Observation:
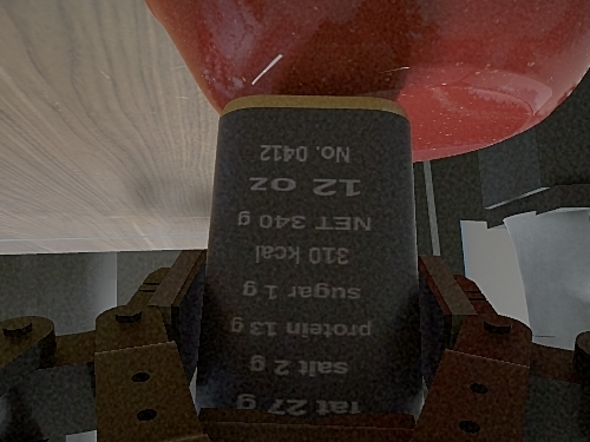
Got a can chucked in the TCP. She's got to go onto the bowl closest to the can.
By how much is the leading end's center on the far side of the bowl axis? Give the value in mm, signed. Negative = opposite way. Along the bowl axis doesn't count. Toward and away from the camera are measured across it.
-13.4
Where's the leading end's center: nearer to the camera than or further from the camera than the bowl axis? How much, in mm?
Nearer, 13.4 mm
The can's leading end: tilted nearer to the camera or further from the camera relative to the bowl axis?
Further
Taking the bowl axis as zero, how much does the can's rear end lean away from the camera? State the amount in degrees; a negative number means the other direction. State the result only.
-3
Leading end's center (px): [311, 153]
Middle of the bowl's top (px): [393, 134]
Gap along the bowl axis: 7.9 mm
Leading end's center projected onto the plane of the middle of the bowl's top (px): [310, 128]
